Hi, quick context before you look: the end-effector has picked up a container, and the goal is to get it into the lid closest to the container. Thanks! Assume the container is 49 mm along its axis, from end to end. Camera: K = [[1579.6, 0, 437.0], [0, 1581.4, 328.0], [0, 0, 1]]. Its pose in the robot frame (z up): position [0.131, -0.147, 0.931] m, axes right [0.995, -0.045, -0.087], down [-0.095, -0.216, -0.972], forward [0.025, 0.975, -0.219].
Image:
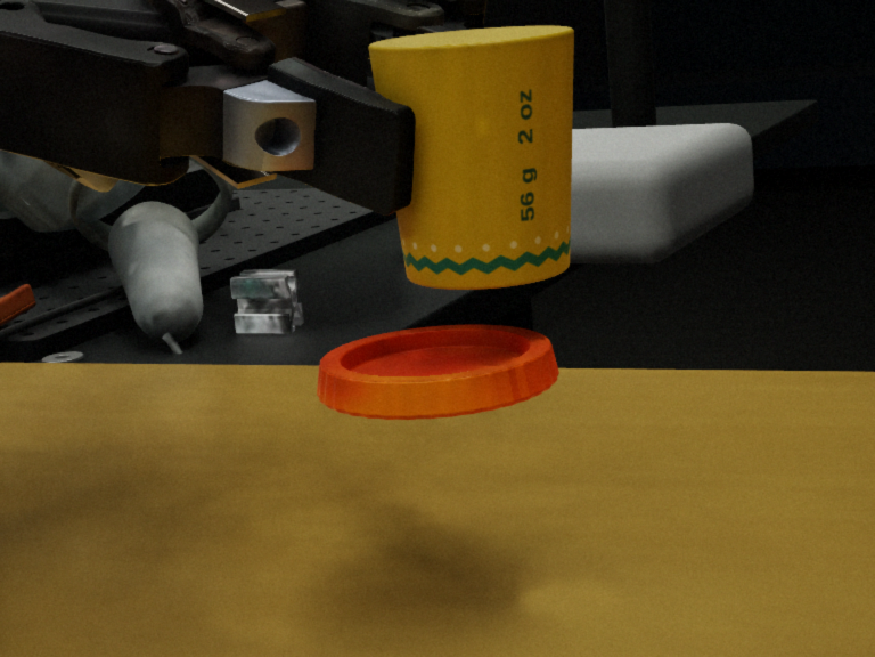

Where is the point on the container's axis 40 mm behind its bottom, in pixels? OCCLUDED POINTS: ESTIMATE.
(474, 80)
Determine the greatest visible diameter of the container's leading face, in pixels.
164 px
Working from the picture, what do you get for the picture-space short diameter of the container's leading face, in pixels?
35 px
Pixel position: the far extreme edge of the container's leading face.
(485, 254)
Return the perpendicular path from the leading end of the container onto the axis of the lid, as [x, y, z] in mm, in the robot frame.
[-12.9, -10.3, 0.0]
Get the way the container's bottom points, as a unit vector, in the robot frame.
[0.00, 0.03, -1.00]
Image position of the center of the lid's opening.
(435, 351)
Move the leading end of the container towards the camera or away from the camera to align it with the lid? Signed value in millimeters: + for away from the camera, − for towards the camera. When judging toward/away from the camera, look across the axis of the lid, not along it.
-10.9
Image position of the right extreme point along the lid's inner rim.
(529, 343)
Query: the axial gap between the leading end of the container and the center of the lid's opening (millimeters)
13.7 mm
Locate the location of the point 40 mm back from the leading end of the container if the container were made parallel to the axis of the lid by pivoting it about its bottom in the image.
(472, 80)
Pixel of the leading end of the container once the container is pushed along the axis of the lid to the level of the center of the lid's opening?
(493, 334)
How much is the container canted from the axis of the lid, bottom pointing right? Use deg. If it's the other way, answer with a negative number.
0
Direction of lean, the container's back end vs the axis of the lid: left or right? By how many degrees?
0°
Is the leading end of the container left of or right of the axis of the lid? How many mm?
Right, 12.5 mm
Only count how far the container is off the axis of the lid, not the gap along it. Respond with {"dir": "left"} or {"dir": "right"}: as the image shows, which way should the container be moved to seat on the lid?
{"dir": "left"}
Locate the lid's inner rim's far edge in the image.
(434, 330)
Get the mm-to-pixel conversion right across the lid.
4.8
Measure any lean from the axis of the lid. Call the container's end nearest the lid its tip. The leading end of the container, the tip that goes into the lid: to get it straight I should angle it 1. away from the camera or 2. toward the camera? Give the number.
2
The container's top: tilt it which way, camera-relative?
Away from the camera.
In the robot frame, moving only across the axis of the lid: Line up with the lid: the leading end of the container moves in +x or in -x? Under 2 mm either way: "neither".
-x
